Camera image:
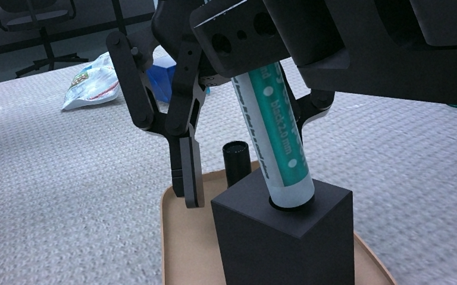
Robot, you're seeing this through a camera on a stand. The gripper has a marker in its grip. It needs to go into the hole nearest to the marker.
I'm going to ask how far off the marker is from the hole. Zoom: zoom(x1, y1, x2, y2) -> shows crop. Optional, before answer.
zoom(197, 25, 457, 285)
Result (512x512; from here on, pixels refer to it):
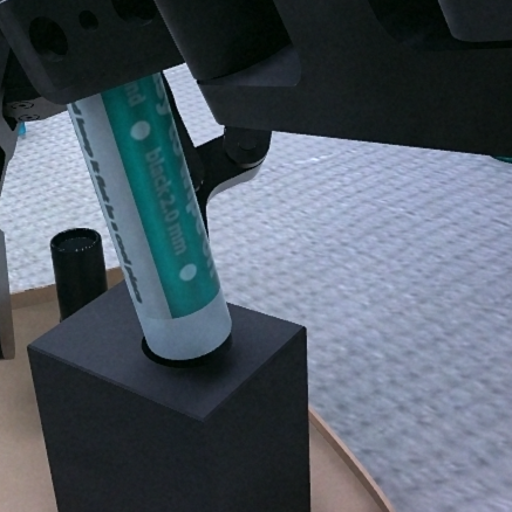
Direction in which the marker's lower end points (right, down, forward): [0.31, 0.83, 0.46]
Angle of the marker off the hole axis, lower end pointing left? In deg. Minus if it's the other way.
-10
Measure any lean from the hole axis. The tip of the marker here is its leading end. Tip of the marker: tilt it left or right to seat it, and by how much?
Left by 10°
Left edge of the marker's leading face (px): [147, 341]
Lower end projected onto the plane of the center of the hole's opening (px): [191, 353]
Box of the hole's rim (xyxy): [141, 317, 232, 368]
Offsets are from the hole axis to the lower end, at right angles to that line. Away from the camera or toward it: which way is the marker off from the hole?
toward
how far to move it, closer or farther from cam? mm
farther, 4.4 mm
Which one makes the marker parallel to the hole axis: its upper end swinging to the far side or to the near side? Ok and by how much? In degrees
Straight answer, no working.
Far side, 4°
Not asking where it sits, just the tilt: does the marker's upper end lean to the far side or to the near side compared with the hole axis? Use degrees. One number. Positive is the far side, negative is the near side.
-4
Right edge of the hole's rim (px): [232, 338]
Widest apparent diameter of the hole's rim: 91 px
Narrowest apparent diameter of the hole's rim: 51 px
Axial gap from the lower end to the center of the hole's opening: 4.9 mm
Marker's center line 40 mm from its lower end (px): [132, 151]
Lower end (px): [189, 332]
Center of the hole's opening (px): [186, 341]
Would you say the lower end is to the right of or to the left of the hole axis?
Right
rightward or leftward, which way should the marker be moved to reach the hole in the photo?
leftward
